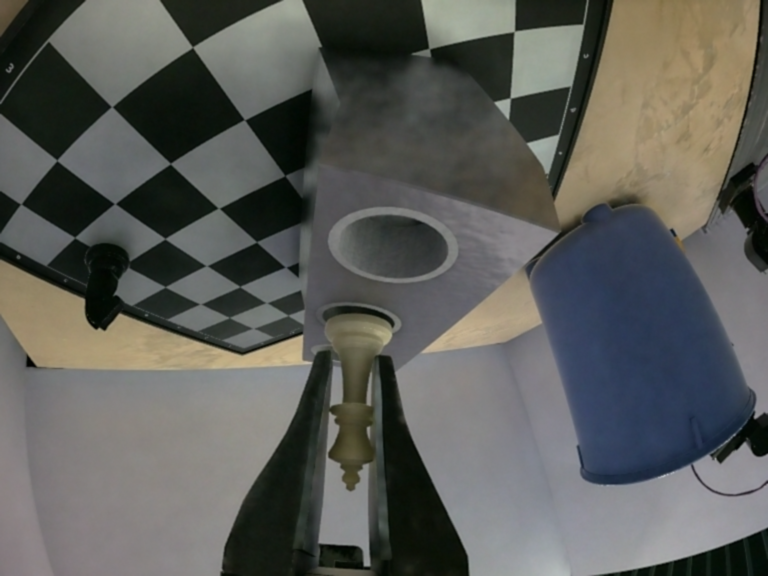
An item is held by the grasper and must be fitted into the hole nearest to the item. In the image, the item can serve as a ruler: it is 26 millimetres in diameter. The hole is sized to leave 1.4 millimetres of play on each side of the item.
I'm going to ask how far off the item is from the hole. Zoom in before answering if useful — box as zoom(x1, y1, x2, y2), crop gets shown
zoom(230, 270, 500, 540)
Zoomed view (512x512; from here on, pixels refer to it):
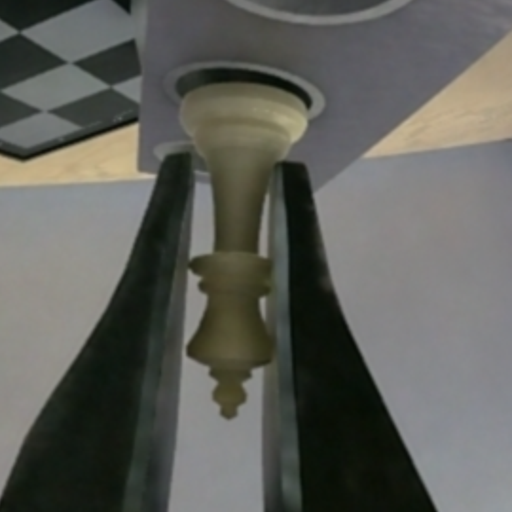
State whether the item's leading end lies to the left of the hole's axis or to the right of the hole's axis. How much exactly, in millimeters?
0 mm
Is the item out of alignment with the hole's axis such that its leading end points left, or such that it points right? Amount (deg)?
left, 4°
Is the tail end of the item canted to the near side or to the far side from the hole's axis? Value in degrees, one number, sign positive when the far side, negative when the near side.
-2
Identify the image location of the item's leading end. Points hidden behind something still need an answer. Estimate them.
(243, 108)
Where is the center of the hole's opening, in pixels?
(243, 97)
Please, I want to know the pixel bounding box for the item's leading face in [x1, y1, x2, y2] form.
[181, 81, 306, 130]
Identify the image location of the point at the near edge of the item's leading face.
(247, 82)
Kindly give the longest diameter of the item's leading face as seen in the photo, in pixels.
125 px
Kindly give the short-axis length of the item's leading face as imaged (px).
49 px
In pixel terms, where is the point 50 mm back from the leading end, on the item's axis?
(231, 357)
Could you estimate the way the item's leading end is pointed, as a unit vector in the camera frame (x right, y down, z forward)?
[0.02, -0.87, 0.49]
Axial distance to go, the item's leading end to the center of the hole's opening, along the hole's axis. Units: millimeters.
3 mm
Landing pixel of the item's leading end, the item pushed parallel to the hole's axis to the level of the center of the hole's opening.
(245, 96)
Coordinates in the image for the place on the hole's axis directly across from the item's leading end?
(241, 108)
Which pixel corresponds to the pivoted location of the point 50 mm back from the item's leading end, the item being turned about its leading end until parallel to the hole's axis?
(212, 356)
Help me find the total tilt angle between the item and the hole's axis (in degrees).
4°
